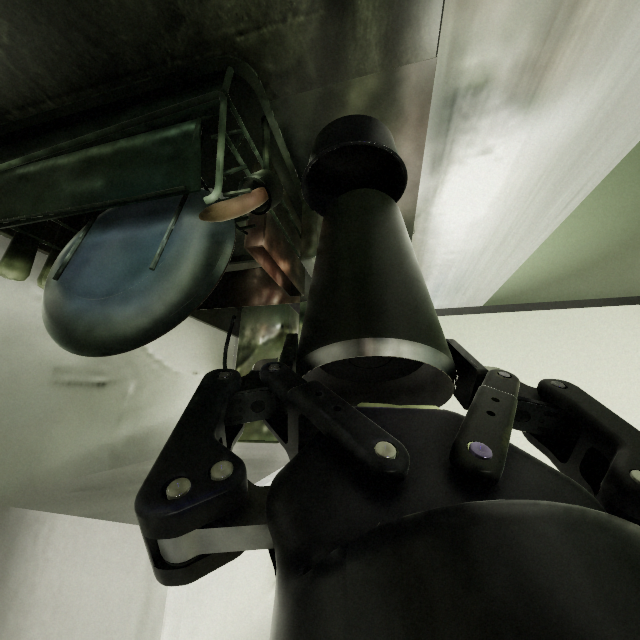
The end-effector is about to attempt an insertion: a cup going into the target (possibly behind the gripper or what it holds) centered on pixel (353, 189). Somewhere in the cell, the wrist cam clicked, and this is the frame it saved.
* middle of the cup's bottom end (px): (361, 228)
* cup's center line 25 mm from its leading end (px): (362, 244)
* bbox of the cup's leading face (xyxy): [322, 188, 401, 259]
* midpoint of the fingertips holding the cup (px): (365, 342)
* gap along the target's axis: 18.0 mm
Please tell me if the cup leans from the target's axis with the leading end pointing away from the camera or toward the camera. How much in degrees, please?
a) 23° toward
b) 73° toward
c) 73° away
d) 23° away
d
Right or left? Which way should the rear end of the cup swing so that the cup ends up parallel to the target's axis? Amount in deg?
left, 1°
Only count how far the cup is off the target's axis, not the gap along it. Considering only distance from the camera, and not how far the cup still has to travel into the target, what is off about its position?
It is too far from the camera
